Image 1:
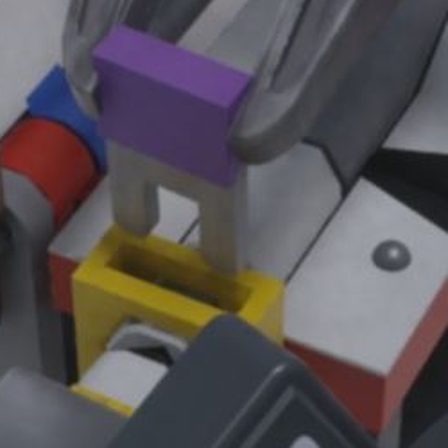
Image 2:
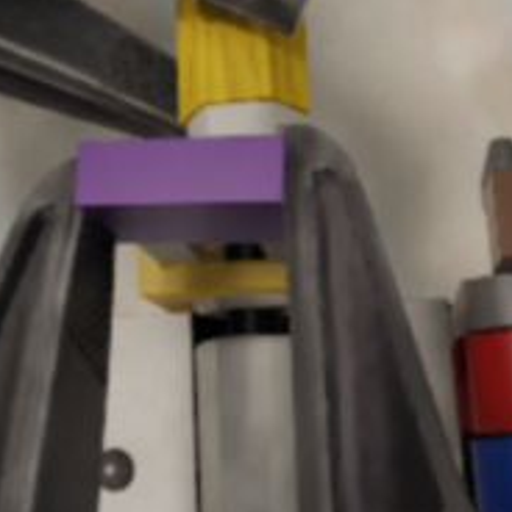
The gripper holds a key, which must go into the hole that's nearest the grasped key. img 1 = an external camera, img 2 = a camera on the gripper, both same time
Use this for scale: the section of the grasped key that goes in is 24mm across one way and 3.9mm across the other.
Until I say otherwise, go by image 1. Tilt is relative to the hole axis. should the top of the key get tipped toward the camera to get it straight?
no

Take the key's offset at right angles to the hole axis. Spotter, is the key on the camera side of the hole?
No

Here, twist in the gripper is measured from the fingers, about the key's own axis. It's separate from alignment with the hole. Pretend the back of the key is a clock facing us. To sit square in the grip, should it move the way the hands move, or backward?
It should move backward, 6°.

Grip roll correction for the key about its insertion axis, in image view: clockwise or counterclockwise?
counterclockwise

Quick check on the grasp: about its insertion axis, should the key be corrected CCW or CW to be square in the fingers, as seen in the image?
CCW

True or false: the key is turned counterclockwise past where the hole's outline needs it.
False
